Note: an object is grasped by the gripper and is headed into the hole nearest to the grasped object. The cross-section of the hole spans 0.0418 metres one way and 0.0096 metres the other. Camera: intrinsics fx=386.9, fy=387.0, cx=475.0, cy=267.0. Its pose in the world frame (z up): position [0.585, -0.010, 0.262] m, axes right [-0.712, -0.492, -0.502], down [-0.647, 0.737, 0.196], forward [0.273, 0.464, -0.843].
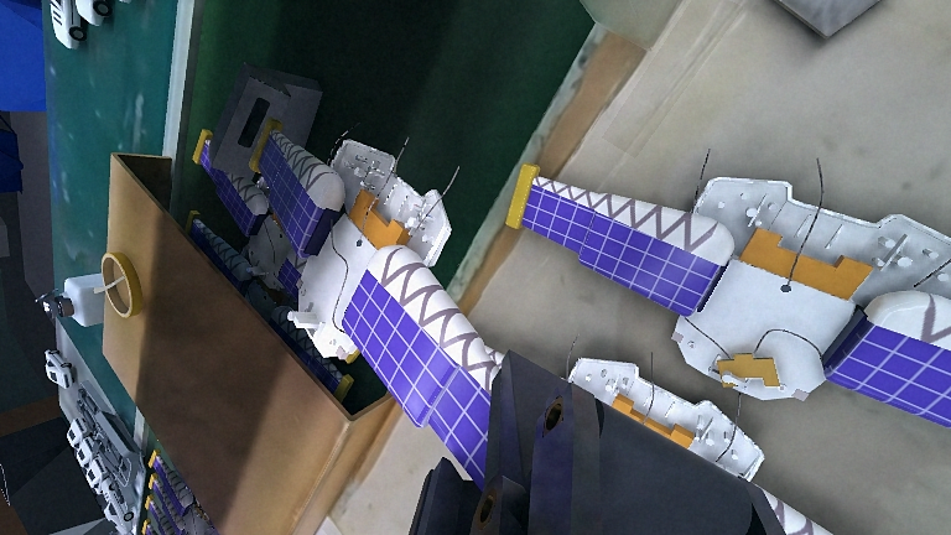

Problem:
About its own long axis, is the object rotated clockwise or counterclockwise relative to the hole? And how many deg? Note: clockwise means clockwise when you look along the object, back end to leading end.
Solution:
Clockwise, 0.9°

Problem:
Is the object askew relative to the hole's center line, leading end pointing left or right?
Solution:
Left

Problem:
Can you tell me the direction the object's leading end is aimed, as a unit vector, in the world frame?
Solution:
[0.94, 0.17, -0.30]

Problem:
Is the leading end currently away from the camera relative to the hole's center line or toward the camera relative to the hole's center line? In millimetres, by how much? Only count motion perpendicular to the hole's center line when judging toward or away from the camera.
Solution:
Away, 0.7 mm

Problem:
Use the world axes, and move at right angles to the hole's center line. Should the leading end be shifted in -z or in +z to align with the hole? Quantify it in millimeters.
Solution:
+z, 1.4 mm

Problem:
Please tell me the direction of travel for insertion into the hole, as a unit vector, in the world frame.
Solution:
[0.93, 0.06, -0.37]

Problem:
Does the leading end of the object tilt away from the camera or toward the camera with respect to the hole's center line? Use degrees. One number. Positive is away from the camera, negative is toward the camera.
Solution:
2.9

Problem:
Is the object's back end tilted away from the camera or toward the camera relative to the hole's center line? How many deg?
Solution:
Toward, 2.9°

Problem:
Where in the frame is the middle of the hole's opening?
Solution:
x=253, y=123

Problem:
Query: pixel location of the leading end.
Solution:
x=263, y=142

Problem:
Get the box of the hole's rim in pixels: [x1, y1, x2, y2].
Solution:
[236, 96, 271, 148]

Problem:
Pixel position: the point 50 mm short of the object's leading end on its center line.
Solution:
x=285, y=169

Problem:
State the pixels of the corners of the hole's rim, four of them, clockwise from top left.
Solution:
x=257, y=96, x=271, y=102, x=249, y=148, x=236, y=143

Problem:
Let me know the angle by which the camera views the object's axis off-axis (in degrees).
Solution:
23.1°

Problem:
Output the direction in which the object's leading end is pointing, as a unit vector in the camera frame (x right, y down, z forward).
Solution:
[-0.60, -0.54, 0.58]

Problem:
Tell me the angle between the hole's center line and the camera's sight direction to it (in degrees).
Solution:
22.7°

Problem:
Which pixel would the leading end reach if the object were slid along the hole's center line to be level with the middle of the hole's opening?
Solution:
x=256, y=123

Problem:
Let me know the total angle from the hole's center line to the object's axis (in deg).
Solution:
7.5°
